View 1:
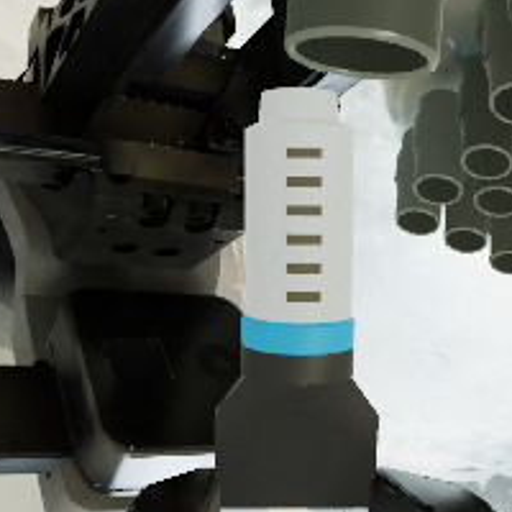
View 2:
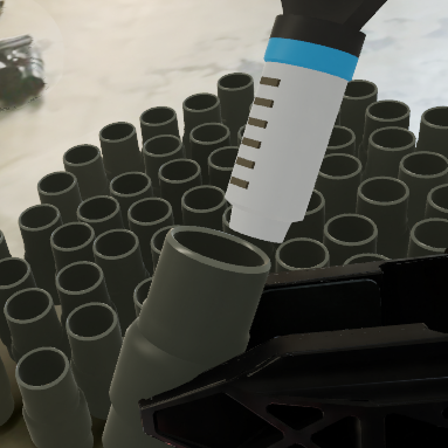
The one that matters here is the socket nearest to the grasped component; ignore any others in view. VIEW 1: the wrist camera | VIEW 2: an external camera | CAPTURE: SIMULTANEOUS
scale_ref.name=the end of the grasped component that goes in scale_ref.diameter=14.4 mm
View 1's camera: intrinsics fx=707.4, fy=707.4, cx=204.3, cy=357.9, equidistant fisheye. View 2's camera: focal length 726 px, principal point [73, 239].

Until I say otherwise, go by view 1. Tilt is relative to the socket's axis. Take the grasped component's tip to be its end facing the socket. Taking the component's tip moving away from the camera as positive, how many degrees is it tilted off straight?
-5°

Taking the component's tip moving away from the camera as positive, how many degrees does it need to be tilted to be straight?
5°

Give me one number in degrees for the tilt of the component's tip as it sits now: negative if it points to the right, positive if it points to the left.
+6°

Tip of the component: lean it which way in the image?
Right

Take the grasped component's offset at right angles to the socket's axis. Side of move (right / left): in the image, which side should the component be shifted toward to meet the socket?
Right
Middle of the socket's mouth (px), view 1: [361, 59]
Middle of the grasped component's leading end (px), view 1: [299, 93]
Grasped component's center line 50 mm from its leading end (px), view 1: [295, 452]
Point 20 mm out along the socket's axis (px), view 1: [348, 203]
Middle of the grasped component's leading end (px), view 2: [255, 234]
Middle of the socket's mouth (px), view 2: [219, 245]
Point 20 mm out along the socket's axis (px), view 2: [250, 147]
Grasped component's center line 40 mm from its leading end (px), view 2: [324, 14]
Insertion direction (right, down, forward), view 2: [-0.22, 0.92, 0.33]
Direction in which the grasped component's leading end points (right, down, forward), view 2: [-0.25, 0.95, 0.20]
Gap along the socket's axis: 5.8 mm
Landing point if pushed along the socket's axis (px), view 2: [246, 262]
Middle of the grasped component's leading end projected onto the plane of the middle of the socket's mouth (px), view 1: [302, 52]

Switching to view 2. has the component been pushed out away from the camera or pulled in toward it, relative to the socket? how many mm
pulled in toward the camera, 5.4 mm

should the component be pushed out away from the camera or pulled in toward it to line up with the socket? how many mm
pushed out away from the camera, 5.4 mm

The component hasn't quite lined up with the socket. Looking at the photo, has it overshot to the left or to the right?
It has overshot to the right.

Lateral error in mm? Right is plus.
5.7 mm
